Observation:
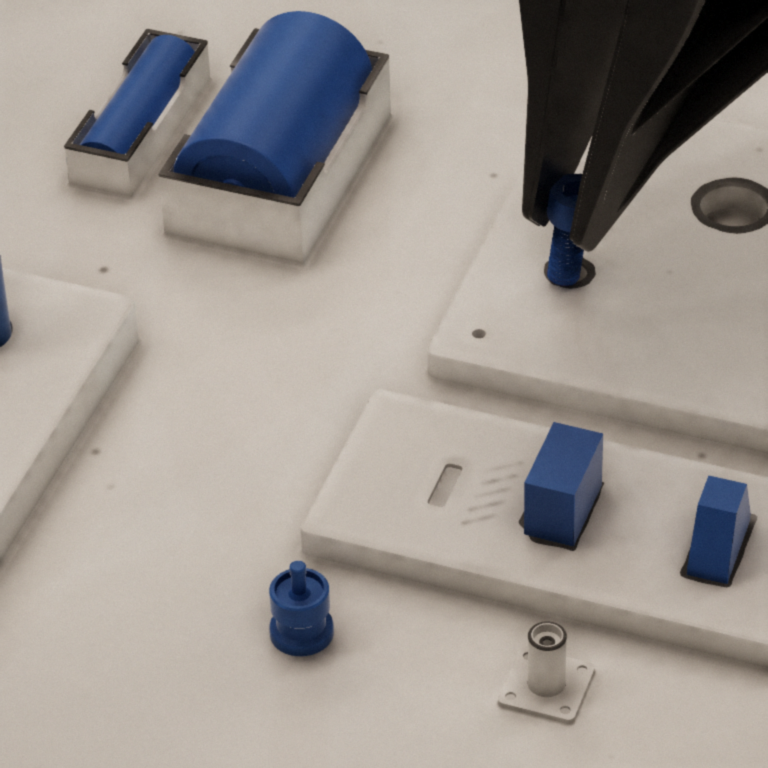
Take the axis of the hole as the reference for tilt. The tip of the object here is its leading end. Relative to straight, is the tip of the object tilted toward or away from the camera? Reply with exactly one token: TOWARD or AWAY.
AWAY

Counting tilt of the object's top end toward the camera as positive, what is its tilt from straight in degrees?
3.5°

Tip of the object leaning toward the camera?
No

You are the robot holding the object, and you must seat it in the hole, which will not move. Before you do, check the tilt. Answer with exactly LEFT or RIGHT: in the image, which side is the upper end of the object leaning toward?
RIGHT

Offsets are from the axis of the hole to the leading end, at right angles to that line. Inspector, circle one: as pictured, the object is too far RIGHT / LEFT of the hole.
Left

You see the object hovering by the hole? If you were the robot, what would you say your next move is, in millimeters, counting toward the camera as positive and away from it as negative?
-3.3 mm

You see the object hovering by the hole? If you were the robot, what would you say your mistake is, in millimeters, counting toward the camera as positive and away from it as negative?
+3.3 mm

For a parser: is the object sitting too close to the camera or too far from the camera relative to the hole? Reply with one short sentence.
It is too close to the camera.
